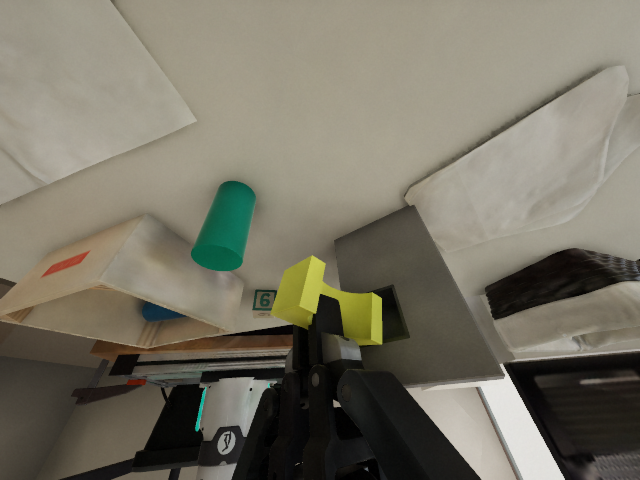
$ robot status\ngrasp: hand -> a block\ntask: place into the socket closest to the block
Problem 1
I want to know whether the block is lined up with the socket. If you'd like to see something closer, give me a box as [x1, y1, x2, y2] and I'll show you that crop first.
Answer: [250, 230, 470, 450]
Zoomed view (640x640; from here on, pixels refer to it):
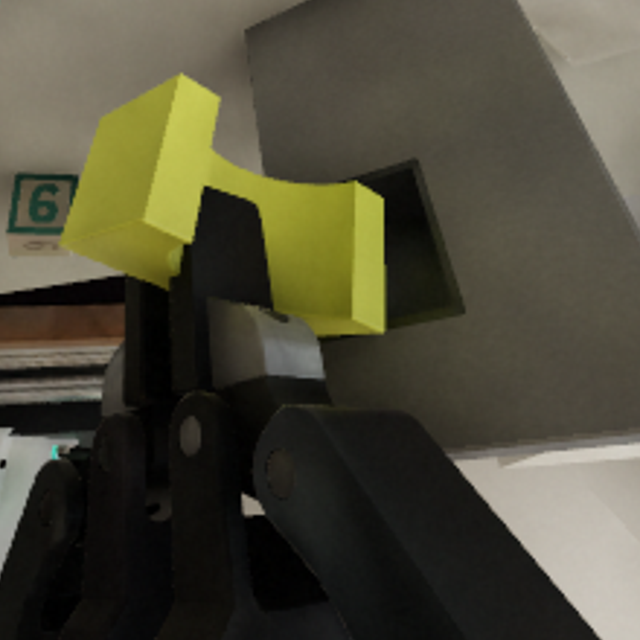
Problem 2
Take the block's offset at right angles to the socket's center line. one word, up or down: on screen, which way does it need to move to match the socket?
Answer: up
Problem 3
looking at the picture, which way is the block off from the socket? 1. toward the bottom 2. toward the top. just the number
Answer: 1
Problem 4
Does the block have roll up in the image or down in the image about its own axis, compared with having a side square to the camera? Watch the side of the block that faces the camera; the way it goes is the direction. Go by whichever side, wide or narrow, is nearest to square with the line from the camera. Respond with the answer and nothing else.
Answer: up
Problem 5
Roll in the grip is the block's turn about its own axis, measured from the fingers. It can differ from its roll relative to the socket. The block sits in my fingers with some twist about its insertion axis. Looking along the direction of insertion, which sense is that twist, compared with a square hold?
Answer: Clockwise
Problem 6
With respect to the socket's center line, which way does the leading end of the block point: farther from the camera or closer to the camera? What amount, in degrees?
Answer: closer, 17°
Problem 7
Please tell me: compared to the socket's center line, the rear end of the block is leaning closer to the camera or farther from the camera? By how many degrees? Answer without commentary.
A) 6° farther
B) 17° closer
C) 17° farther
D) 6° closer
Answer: C
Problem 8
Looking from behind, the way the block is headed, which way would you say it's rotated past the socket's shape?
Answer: Clockwise.
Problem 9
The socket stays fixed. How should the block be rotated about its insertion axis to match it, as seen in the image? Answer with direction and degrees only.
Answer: counterclockwise 11 degrees
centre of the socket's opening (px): (366, 248)
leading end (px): (332, 268)
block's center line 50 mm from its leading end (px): (162, 181)
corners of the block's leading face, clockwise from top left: (291, 218), (383, 197), (384, 333), (280, 338)
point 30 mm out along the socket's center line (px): (311, 213)
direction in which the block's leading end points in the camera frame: [0.76, 0.51, 0.42]
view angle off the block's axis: 44°
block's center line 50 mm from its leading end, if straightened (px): (209, 203)
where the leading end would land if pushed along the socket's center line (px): (352, 278)
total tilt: 17°
